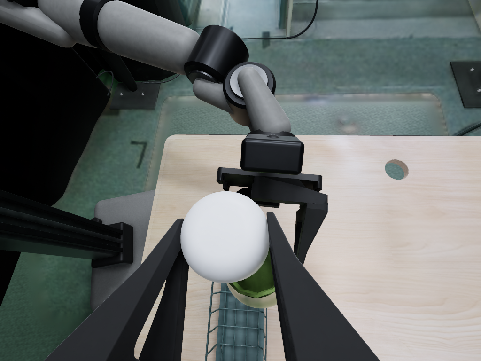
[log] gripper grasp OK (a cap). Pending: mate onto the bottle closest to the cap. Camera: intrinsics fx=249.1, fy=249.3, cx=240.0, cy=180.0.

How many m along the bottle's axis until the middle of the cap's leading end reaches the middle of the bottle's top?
Unclear when looking along the axis: about 0.001 to 0.017 m. A look from the side would settle it.
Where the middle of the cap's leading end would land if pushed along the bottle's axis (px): x=231, y=241
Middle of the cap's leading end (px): x=230, y=239
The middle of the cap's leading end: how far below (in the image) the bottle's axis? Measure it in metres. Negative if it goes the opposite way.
-0.011
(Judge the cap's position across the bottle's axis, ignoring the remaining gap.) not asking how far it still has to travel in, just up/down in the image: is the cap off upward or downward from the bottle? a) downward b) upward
b
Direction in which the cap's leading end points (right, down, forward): [0.09, 0.35, 0.93]
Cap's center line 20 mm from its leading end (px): x=225, y=234
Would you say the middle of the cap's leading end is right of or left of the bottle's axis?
Left
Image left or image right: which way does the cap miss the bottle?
Image left
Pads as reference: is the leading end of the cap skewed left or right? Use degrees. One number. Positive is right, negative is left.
-0.6
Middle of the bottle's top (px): x=254, y=260
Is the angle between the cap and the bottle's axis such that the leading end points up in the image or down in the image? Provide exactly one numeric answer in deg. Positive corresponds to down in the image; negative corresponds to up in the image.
-0.7
